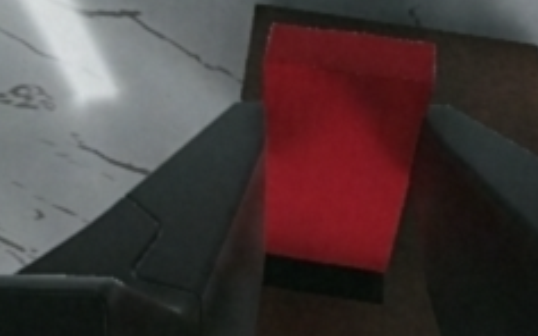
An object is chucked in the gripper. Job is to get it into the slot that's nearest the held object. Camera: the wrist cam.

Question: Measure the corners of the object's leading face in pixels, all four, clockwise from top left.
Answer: (263, 216), (388, 236), (386, 274), (256, 252)
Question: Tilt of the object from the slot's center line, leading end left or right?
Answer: right
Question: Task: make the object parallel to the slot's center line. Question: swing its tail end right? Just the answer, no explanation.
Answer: yes
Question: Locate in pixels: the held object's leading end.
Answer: (323, 244)
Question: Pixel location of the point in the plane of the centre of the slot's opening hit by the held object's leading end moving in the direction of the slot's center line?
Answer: (316, 267)
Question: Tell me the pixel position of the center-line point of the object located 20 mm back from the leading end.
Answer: (333, 168)
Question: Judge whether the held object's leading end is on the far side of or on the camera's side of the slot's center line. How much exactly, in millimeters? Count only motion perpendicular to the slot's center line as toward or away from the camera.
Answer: 0.6 mm to the far side
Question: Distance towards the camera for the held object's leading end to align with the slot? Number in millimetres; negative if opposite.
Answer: +0.6
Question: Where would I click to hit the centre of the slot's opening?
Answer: (316, 270)
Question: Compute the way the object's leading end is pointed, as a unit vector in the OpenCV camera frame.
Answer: [0.03, 0.67, 0.74]
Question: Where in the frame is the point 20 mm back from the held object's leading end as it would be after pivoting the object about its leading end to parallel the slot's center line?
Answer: (347, 163)
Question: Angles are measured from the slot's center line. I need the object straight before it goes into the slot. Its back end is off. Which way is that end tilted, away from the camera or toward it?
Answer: Toward the camera.
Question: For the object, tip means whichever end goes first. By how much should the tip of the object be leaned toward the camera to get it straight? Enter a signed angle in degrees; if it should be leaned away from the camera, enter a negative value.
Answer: 4°
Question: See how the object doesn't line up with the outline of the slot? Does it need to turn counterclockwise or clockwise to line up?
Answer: counterclockwise
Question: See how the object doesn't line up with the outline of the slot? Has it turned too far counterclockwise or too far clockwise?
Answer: clockwise
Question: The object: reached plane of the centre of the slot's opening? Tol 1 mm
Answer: no
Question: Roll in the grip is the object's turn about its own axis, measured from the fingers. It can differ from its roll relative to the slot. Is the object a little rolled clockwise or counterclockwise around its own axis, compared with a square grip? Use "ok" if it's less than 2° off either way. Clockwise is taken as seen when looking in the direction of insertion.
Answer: clockwise
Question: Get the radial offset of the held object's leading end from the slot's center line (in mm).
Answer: 0.6
